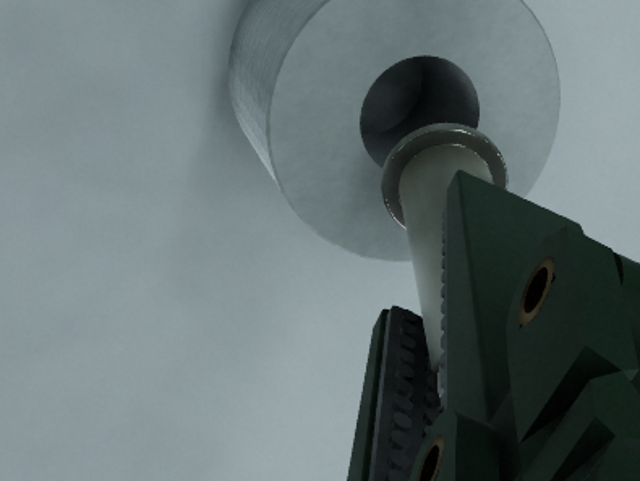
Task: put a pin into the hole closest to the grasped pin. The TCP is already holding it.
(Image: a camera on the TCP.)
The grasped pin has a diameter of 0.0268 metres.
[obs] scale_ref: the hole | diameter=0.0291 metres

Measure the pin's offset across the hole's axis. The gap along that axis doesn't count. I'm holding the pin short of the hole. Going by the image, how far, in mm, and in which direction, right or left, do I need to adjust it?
1.0 mm, right
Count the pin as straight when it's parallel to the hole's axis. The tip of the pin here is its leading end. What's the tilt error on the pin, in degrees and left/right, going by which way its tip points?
14° right
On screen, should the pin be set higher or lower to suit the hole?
higher
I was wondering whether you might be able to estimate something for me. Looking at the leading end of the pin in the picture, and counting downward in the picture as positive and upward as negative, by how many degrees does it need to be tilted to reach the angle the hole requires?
+8°
